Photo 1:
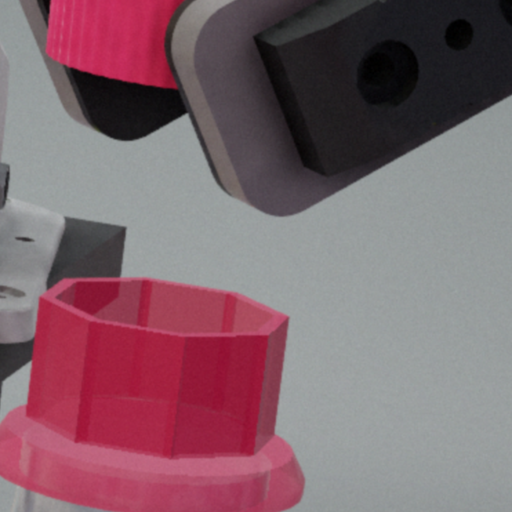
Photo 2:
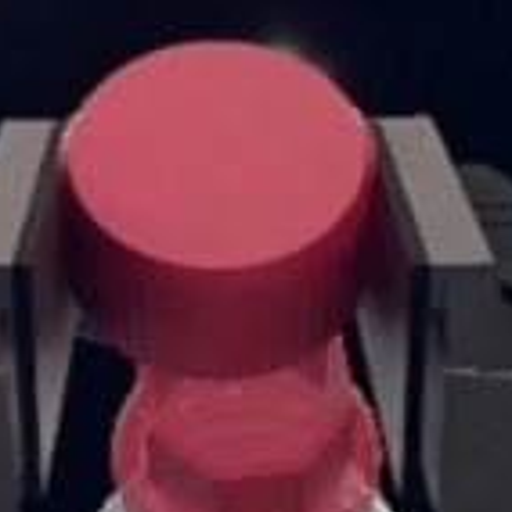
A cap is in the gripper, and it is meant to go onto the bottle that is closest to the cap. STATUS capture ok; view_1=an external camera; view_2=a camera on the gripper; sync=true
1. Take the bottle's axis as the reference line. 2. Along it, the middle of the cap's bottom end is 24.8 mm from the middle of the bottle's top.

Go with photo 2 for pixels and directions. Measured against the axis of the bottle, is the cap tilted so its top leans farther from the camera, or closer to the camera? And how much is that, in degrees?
Farther, 1°
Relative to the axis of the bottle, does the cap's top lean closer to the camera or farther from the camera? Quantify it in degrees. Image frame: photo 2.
Farther, 1°
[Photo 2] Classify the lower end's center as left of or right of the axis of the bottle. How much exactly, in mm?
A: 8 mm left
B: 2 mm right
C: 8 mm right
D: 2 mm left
D
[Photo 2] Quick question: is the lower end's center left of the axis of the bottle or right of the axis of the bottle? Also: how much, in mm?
Left, 2 mm
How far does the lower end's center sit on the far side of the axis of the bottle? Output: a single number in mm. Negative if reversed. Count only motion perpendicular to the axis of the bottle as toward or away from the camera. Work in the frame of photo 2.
1
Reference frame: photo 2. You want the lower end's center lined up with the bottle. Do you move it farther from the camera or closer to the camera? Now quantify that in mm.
Closer, 1 mm
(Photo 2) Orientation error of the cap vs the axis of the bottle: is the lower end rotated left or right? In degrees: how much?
Left, 1°
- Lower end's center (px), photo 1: (201, 66)
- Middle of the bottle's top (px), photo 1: (164, 306)
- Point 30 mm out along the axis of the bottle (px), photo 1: (201, 8)
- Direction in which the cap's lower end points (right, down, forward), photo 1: [-0.10, 0.97, 0.24]
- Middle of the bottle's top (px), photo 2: (244, 381)
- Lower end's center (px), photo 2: (216, 250)
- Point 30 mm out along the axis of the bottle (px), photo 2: (241, 222)
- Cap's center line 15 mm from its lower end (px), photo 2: (216, 154)
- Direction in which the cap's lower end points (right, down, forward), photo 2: [0.05, 0.64, 0.76]
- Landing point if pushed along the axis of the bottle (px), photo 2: (221, 378)
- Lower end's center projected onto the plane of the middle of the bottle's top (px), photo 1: (170, 312)
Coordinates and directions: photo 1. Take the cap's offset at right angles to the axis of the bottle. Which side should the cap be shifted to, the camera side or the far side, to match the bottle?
The far side, 2 mm.
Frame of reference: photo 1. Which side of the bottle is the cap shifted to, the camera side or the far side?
The camera side, 2 mm.
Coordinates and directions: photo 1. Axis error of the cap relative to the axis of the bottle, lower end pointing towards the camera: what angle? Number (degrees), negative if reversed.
1
